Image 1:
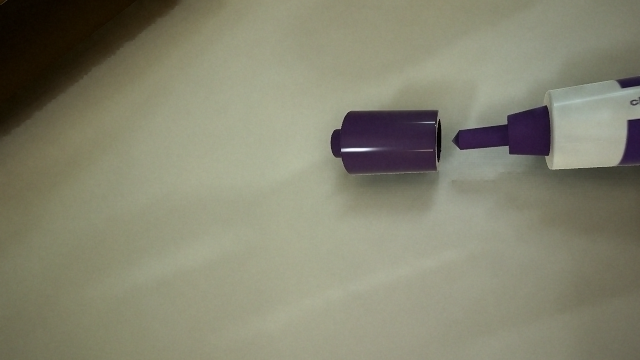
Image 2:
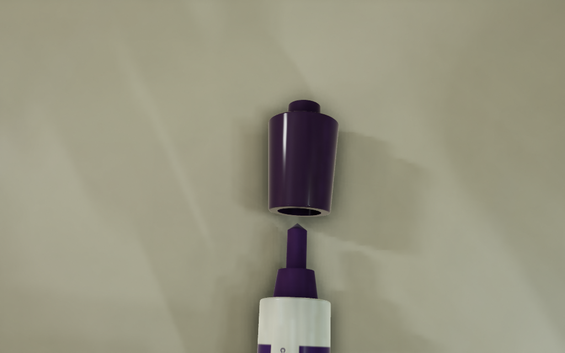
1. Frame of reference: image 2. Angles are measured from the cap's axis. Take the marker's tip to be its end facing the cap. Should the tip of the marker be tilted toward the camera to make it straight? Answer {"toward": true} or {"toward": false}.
{"toward": true}
